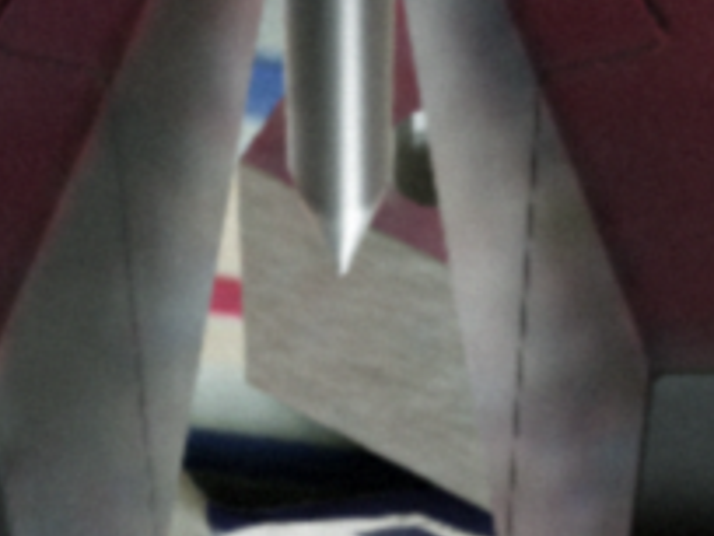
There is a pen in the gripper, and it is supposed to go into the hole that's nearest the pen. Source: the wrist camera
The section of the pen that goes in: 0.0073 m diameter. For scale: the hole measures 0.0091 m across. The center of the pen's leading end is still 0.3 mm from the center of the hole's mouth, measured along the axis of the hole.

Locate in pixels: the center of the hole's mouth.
(440, 157)

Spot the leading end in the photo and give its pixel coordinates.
(341, 269)

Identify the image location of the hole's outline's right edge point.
(499, 160)

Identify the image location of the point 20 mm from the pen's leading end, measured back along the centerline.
(339, 137)

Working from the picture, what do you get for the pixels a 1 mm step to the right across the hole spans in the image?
12.7

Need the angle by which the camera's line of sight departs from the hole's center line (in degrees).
31.1

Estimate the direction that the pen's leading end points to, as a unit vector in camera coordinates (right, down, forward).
[0.01, 0.52, 0.86]

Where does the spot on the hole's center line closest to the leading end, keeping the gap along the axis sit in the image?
(440, 155)

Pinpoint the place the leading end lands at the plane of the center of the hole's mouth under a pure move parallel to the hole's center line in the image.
(341, 271)

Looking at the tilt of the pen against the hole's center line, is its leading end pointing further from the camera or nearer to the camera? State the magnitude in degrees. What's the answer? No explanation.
0.9 deg further

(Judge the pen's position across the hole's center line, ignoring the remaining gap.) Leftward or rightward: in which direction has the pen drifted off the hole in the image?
Leftward

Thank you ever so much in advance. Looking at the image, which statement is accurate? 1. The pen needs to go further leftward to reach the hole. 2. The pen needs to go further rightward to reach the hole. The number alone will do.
2

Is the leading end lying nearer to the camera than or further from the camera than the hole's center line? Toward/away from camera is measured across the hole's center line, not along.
nearer
